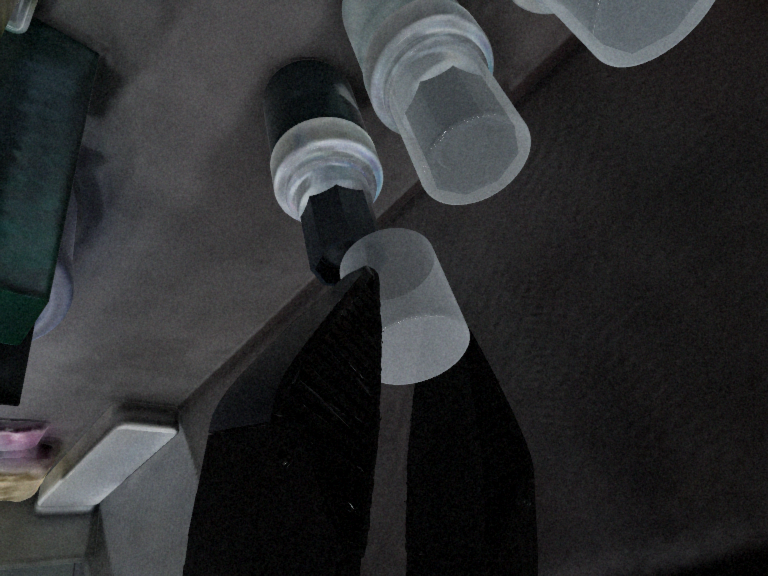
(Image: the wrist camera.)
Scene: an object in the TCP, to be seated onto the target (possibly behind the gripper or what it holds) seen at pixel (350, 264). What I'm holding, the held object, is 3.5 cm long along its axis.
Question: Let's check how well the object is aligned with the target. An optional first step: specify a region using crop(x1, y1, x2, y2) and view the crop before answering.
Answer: crop(230, 170, 470, 410)
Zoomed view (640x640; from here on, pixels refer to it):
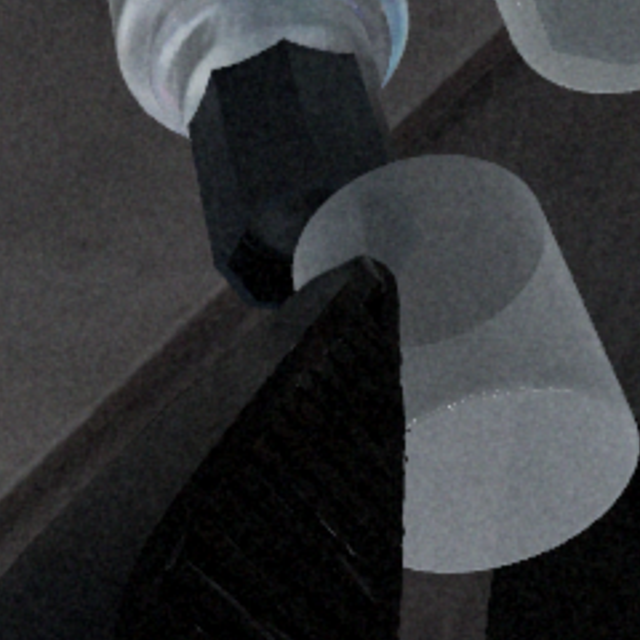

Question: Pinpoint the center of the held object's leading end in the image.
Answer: [420, 257]

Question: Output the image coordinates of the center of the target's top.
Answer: [320, 250]

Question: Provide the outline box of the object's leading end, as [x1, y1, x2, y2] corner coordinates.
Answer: [292, 155, 544, 347]

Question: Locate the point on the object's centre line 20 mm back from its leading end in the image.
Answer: [460, 378]

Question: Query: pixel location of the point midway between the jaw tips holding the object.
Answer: [464, 319]

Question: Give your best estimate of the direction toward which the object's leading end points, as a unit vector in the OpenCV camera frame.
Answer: [-0.21, -0.70, 0.68]

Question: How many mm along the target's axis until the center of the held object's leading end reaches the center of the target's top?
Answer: 5 mm

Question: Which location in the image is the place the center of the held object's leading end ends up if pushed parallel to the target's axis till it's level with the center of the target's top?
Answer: [411, 229]

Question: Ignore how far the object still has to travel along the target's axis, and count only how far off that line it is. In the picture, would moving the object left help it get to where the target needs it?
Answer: Yes

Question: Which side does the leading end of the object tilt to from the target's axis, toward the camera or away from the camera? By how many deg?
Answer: 8.3° away

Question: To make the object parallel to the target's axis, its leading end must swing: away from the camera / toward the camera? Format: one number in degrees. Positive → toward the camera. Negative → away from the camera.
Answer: 8.3
